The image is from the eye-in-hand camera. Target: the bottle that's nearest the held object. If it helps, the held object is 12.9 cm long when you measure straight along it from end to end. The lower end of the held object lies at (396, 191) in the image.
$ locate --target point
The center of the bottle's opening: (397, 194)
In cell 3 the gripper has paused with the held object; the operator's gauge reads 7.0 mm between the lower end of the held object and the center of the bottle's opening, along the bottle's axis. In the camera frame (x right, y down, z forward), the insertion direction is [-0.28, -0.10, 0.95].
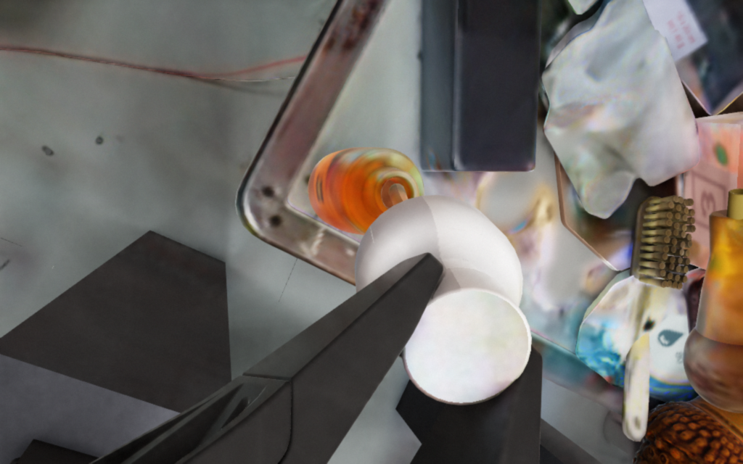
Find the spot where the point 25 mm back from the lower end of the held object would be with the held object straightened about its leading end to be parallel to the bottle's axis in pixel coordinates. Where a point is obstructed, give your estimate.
(419, 192)
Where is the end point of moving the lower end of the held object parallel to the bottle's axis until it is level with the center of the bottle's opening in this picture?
(391, 190)
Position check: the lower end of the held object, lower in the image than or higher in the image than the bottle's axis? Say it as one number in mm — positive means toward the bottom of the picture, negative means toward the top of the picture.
-1.2
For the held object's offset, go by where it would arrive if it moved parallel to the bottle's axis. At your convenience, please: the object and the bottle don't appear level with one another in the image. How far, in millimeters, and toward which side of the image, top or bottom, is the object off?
Toward the top, 1.2 mm
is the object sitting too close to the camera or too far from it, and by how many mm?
too close to the camera, 3.0 mm
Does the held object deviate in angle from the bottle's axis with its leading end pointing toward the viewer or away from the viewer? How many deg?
13° away
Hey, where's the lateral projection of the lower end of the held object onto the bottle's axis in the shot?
(403, 194)
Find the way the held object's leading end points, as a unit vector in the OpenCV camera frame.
[-0.05, -0.27, 0.96]
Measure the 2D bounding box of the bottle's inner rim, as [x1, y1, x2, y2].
[381, 176, 413, 211]
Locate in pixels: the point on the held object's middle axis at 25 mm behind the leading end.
(402, 204)
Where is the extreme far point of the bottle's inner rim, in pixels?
(413, 195)
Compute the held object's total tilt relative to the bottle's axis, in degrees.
17
